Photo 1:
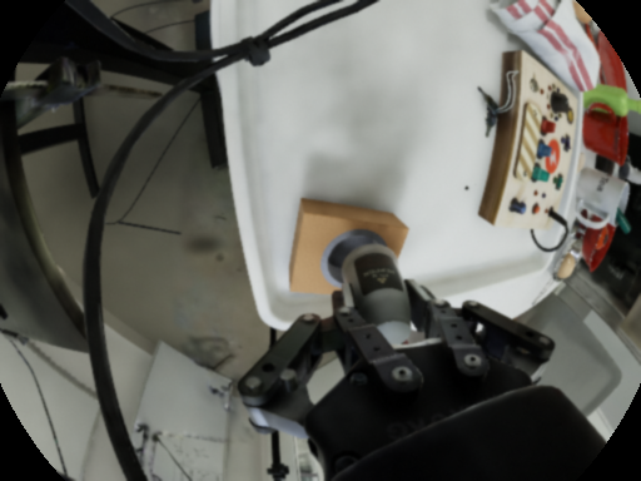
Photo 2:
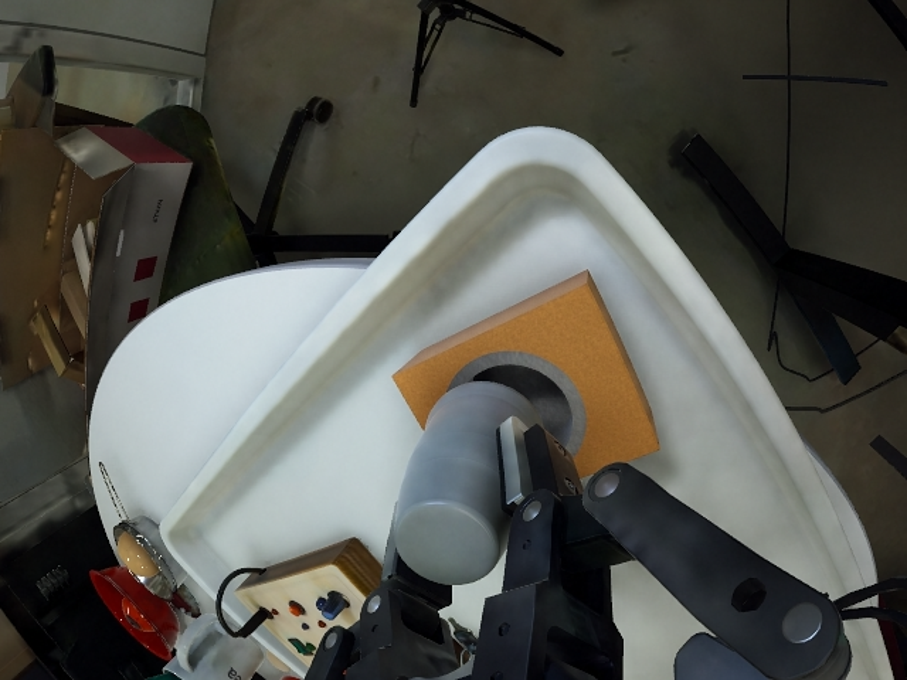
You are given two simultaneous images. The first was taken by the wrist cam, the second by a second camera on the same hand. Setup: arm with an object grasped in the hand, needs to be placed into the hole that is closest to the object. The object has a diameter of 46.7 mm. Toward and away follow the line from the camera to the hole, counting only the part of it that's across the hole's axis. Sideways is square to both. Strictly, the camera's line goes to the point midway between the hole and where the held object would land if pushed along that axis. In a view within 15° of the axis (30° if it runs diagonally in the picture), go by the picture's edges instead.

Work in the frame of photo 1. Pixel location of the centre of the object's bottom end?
(370, 268)
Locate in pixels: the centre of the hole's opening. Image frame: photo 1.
(355, 261)
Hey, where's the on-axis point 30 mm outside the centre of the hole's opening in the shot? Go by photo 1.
(366, 283)
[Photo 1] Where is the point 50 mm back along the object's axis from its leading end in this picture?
(382, 312)
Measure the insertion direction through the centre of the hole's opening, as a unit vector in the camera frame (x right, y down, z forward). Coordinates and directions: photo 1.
[-0.14, -0.46, 0.88]
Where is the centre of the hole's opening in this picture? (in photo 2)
(513, 420)
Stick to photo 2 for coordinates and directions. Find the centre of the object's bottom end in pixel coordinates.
(485, 437)
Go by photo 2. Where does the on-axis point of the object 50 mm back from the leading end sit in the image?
(460, 505)
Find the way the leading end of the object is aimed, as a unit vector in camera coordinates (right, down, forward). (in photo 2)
[0.20, -0.19, 0.96]
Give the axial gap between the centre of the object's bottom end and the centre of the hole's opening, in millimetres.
8.1 mm
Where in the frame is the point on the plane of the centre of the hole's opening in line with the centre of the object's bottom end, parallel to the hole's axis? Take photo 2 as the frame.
(489, 428)
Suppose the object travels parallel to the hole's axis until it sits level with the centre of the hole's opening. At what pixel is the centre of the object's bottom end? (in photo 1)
(367, 263)
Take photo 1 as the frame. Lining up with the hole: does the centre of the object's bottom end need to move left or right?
Left
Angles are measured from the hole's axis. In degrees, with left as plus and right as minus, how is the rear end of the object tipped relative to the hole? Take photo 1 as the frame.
+7°
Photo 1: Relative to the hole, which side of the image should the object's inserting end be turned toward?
Left
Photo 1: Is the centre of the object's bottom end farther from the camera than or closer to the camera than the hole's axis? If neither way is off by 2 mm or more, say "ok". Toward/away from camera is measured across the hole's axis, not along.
Farther
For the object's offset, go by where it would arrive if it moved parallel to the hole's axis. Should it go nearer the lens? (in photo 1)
Yes
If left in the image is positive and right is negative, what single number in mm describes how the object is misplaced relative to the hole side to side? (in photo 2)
+7.4 mm
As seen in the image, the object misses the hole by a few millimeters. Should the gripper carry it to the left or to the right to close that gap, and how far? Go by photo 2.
To the right, 7.4 mm
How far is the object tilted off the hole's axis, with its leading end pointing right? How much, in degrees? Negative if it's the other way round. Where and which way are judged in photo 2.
-3
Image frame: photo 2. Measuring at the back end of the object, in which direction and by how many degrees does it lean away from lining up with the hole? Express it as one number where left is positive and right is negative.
-3°
